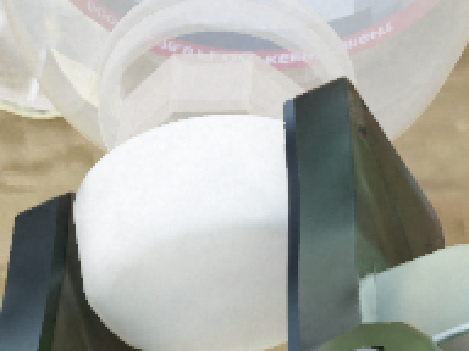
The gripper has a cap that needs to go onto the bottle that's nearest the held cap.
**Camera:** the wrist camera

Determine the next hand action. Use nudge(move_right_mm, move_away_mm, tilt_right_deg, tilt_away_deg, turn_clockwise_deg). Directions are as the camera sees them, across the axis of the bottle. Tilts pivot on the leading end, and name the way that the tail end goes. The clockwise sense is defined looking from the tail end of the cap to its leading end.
nudge(0.5, 2.1, -13, -13, 0)
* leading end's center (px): [208, 197]
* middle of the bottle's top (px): [216, 178]
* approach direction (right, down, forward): [0.10, -0.49, 0.86]
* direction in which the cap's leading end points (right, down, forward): [-0.11, -0.68, 0.72]
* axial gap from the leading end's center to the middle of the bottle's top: 5.4 mm
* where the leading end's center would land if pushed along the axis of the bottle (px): [212, 161]
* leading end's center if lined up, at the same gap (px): [212, 214]
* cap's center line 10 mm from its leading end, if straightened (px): [201, 268]
